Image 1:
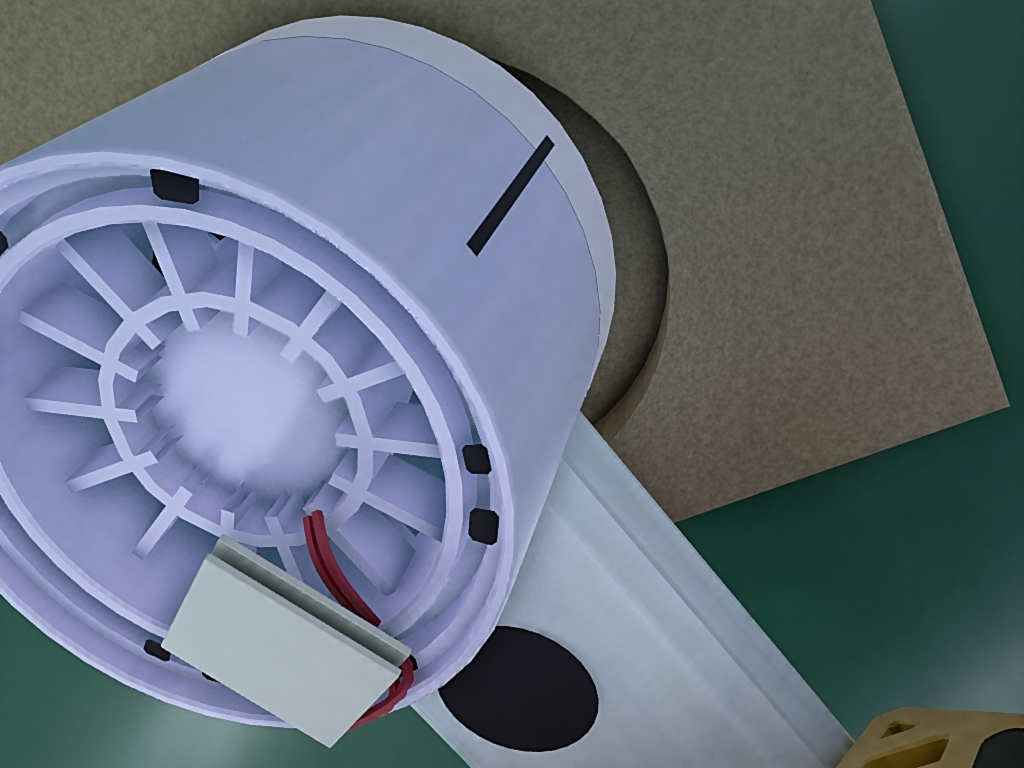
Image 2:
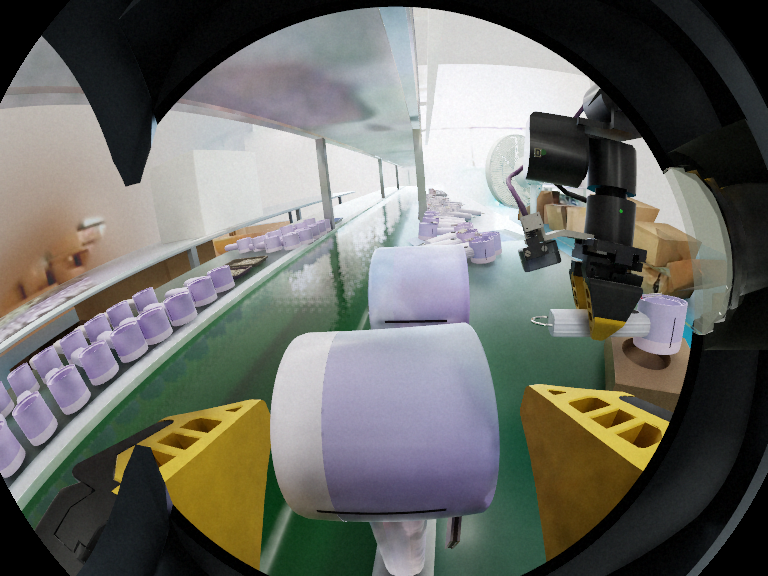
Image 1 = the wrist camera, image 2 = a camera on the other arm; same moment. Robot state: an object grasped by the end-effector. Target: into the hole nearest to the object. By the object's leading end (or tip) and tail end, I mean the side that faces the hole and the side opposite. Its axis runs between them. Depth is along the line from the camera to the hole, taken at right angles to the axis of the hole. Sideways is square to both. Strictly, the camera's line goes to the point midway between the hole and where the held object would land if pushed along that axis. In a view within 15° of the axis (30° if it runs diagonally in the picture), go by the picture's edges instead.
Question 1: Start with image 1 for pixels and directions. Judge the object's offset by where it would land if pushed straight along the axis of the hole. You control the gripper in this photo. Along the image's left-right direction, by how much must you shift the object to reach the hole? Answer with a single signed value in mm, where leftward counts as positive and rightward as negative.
-4.1 mm
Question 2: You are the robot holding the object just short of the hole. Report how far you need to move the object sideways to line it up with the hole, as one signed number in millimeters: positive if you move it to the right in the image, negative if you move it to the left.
+4.1 mm
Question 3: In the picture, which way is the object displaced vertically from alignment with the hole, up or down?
Up
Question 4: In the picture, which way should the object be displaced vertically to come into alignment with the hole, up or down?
Down
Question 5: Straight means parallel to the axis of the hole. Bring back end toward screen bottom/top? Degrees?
Toward screen top, 9°
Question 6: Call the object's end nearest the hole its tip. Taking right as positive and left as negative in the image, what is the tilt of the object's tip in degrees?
7°
